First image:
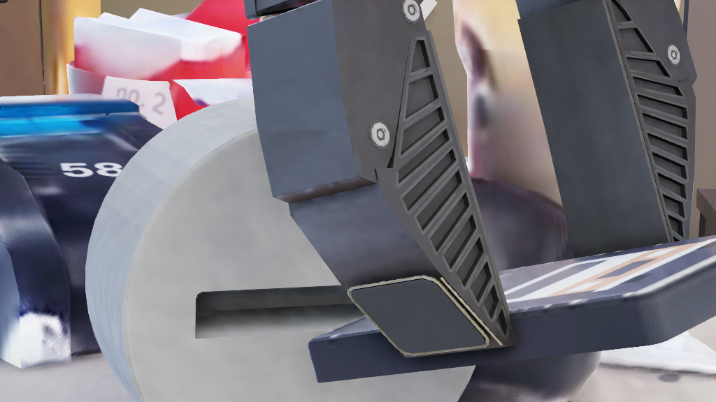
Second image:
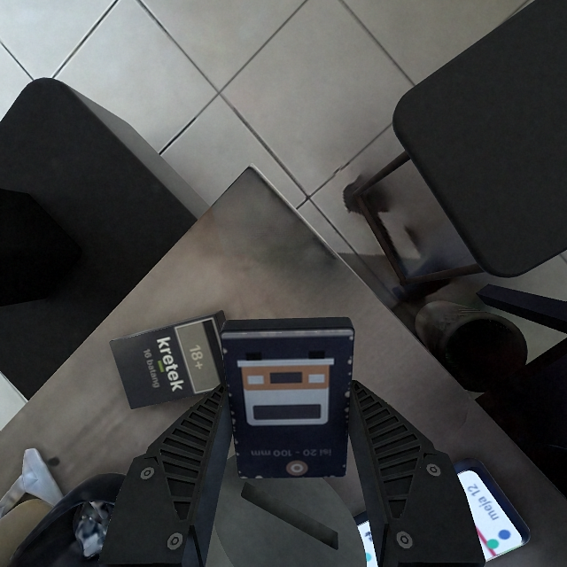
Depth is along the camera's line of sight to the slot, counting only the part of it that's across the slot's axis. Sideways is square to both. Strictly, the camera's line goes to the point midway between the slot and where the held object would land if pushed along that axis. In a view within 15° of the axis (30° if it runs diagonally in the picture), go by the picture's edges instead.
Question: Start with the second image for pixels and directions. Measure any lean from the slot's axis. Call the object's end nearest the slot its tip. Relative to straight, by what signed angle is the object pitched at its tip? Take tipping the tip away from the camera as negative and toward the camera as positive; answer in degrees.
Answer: -23.6°

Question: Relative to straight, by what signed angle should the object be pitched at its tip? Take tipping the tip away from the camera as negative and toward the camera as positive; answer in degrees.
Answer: +23.6°

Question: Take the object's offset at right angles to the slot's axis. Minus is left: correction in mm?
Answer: 10 mm

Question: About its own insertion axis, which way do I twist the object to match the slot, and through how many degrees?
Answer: Clockwise, through 11.1 degrees.

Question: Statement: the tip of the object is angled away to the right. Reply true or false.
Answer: true

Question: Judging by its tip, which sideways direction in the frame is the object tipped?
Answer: Right
